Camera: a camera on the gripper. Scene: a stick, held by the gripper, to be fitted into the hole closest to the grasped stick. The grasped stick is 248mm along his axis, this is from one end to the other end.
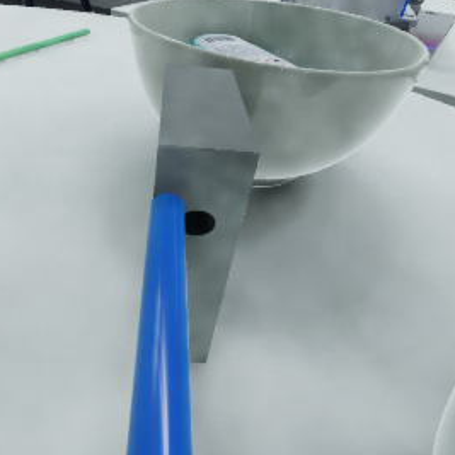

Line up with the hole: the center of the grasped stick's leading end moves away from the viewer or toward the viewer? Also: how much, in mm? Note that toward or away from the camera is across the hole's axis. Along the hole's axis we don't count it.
Away, 8.9 mm
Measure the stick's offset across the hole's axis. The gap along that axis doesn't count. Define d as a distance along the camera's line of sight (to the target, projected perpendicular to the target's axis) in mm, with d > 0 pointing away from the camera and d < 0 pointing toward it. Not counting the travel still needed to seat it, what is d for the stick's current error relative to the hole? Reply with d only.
-8.9
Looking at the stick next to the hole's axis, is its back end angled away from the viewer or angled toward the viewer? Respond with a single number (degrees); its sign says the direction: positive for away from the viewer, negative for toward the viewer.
-3
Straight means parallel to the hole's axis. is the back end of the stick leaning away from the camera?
no
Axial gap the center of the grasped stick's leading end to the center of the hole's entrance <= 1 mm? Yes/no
No
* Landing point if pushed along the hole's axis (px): (167, 196)
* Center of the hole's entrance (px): (196, 223)
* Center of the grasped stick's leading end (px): (166, 205)
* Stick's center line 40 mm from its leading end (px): (158, 385)
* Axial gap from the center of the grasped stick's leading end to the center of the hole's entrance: 3.3 mm
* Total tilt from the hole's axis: 3°
